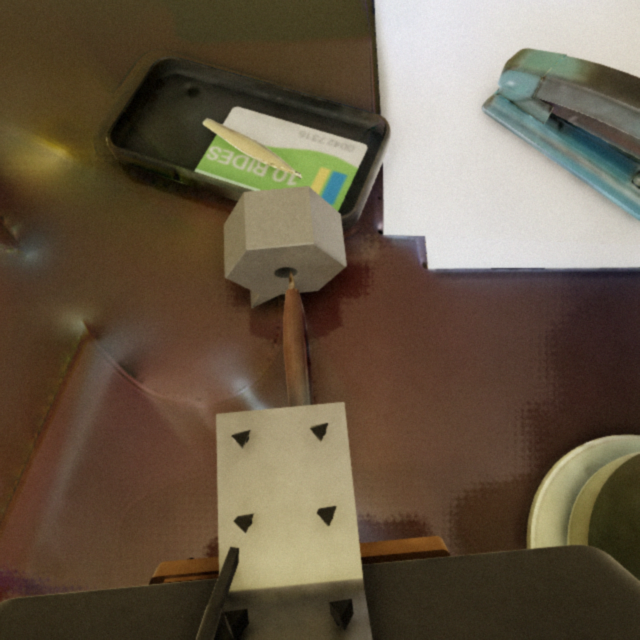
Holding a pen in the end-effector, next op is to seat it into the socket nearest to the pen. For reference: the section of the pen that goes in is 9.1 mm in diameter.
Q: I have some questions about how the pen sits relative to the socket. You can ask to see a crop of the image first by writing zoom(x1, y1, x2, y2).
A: zoom(220, 220, 320, 320)
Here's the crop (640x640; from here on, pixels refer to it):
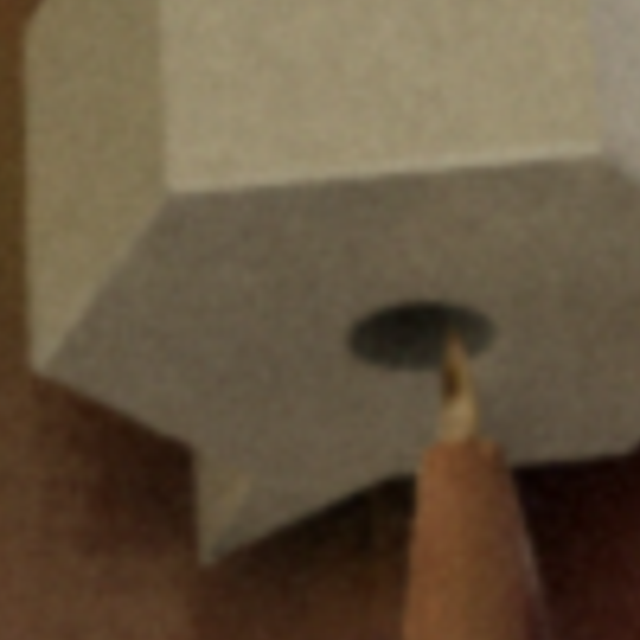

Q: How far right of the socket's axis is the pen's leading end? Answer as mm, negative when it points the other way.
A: +2.1

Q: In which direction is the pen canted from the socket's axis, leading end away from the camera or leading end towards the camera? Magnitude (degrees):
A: 4° towards

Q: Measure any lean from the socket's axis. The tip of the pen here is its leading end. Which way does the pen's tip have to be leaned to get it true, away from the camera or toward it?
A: Away

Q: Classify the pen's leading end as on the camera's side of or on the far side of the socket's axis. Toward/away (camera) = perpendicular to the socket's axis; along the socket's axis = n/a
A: camera's side

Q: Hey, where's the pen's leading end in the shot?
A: (453, 332)

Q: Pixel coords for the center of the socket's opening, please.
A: (421, 337)

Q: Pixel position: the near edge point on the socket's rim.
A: (418, 302)

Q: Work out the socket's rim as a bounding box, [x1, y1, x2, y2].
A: [346, 302, 496, 370]

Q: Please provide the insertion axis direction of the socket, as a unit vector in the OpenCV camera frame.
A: [-0.09, -0.93, 0.35]

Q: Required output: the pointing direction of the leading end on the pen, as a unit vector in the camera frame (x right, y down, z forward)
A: [-0.09, -0.96, 0.28]

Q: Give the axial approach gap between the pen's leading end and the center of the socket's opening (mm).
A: 2.9

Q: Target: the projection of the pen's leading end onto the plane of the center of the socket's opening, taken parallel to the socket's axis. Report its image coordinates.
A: (450, 292)

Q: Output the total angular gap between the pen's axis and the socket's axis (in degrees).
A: 4
